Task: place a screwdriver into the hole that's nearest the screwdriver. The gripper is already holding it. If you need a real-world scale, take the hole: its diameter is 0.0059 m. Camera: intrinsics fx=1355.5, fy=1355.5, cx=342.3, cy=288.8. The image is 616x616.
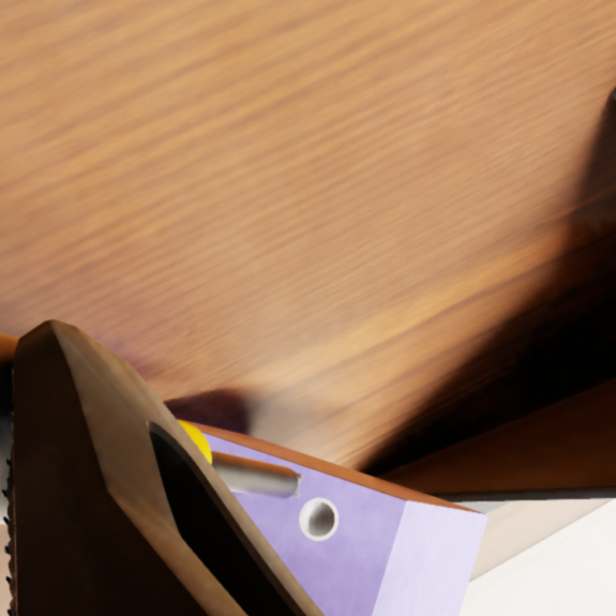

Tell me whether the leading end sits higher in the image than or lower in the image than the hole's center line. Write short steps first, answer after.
Leading end at (295,485), hole at (318,519)
Gap along the axis ≈ 20.7 mm
Pushed straight in, it lands at (344,493)
Its miss has a component of 29.2 px toward the top of the picture
Scale that way ≈ 5.95 px/mm
Offset = 29.2 / 5.95 = 4.9 mm
Final answer: Higher
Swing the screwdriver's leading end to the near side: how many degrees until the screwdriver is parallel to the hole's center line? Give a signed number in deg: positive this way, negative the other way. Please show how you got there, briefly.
If it were straight, the screwdriver would be seen about 24° from end-on
It's seen about 19° from end-on
Its back end leans 24 - 19 = 5° to the near side, so its leading end points to the far side
Final answer: 5
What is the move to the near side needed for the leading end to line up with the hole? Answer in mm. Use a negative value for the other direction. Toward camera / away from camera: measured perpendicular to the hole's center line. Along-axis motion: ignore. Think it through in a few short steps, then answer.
Leading end at (295,485), hole at (318,519)
Gap along the axis ≈ 20.7 mm
Pushed straight in, it lands at (344,493)
Its miss has a component of 21.6 px to the near side
Scale that way ≈ 5.43 px/mm
Offset = 21.6 / 5.43 = 4.0 mm
Final answer: -4.0
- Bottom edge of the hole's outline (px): (316,536)
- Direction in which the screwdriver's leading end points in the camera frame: [0.29, 0.20, 0.94]
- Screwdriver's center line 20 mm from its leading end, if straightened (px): (239,475)
